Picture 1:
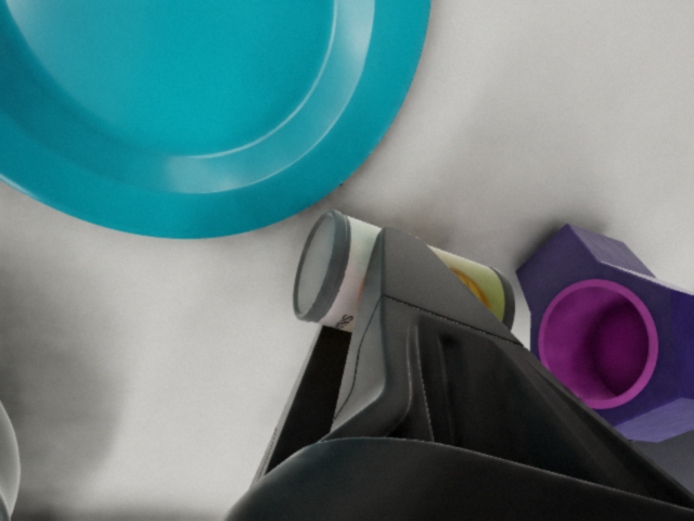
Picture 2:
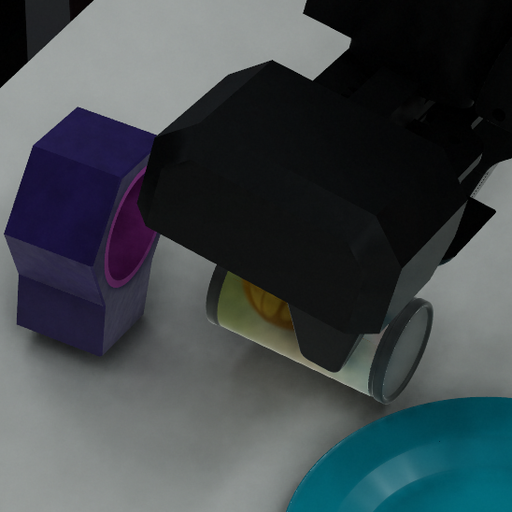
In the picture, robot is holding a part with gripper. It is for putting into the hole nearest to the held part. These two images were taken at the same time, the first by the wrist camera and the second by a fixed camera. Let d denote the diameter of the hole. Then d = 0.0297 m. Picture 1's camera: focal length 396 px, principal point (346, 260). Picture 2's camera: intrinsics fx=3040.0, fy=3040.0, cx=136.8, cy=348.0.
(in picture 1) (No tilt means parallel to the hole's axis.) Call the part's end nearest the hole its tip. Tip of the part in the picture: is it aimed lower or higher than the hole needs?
lower
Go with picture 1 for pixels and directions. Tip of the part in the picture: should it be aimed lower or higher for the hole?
higher
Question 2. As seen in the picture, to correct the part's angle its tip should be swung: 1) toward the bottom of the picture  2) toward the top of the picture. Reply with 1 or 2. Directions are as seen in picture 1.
2
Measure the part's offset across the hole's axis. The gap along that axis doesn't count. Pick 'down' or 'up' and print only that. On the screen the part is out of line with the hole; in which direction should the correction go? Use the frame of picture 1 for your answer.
down
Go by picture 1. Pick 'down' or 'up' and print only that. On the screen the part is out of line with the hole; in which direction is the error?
up
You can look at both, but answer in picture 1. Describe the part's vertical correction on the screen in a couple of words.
Move it down
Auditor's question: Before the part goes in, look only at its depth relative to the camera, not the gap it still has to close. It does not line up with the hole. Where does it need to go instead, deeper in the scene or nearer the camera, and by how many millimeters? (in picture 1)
Nearer the camera, 17.0 mm
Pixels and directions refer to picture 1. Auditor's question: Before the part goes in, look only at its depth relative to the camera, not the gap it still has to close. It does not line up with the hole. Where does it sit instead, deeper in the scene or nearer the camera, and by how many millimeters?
Deeper in the scene, 17.0 mm
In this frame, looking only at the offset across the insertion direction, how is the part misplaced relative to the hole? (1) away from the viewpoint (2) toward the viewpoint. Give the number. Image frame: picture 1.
1
